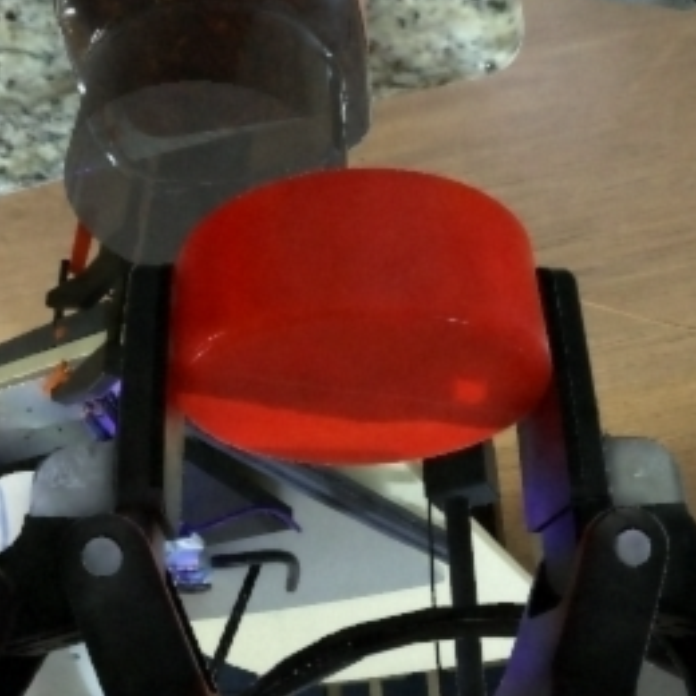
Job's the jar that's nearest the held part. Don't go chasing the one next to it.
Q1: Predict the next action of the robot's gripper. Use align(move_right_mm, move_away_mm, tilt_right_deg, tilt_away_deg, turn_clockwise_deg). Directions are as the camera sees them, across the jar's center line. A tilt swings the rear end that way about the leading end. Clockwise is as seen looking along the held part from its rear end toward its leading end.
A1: align(-25.1, 3.4, 0, -6, 0)
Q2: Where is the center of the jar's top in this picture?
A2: x=205, y=193
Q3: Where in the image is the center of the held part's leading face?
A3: x=355, y=274
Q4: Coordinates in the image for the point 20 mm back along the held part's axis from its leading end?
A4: x=360, y=390
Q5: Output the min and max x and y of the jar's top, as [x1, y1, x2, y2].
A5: [63, 81, 349, 282]
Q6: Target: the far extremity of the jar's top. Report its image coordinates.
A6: x=211, y=283
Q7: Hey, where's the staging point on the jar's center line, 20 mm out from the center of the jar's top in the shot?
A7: x=196, y=285
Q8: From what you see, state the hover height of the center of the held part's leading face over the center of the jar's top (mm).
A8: 20 mm
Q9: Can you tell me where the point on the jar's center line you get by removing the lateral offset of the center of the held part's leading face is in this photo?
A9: x=196, y=284
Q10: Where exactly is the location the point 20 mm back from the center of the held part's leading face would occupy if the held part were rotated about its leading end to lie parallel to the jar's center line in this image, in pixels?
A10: x=361, y=383
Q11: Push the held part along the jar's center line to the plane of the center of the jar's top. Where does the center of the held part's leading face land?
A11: x=350, y=183
